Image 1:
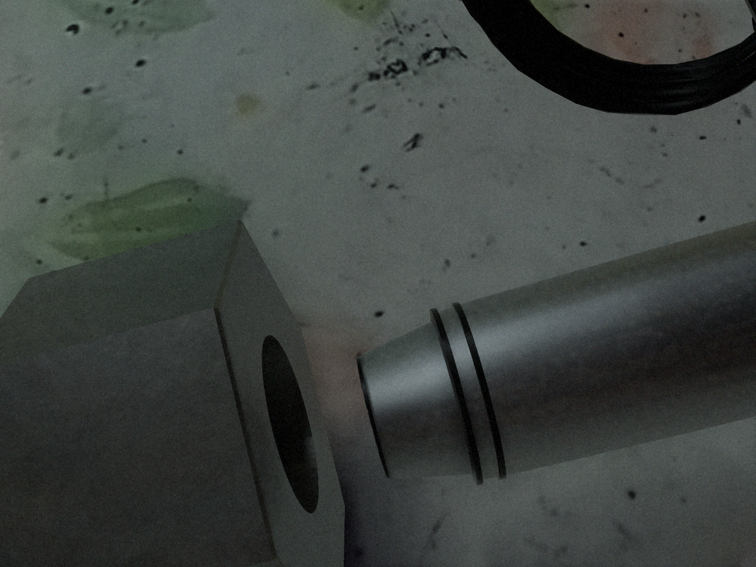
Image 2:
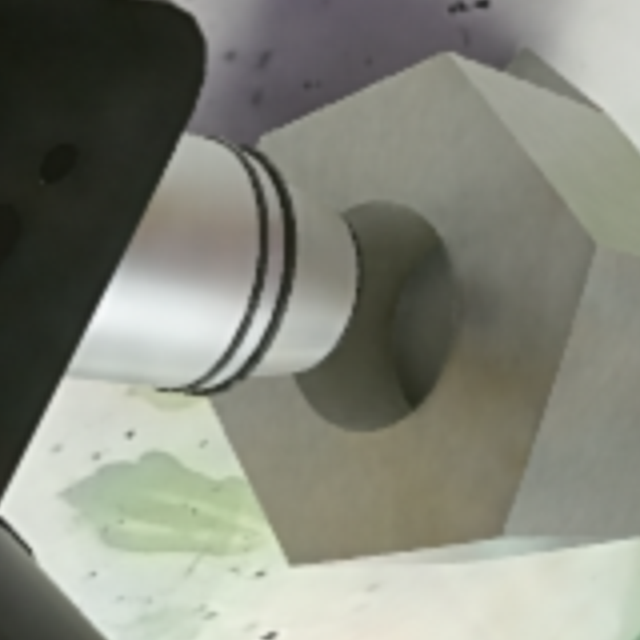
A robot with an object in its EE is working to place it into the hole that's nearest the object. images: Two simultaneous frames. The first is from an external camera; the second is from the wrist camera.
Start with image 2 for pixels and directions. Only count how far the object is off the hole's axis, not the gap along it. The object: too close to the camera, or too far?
Too close
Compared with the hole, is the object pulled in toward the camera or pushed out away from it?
Pulled in
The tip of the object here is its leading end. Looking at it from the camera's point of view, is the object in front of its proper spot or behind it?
front
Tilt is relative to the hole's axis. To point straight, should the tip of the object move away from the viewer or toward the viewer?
away
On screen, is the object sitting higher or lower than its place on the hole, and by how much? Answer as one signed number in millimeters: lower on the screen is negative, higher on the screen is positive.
+2.6 mm
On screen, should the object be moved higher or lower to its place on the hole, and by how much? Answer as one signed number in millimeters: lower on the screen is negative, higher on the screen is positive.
-2.6 mm
